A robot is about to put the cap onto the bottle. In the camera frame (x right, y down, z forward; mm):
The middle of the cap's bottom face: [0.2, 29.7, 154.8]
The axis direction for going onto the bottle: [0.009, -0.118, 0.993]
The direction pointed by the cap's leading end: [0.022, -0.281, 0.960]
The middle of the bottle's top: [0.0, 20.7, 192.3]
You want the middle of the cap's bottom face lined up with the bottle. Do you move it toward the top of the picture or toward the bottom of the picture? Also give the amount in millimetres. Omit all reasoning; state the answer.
4.5 mm up
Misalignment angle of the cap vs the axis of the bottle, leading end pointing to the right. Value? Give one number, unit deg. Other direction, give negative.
1
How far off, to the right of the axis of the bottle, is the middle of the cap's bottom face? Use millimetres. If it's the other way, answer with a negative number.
0.6
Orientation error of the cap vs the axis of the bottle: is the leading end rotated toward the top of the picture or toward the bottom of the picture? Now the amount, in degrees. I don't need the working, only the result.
10 deg up
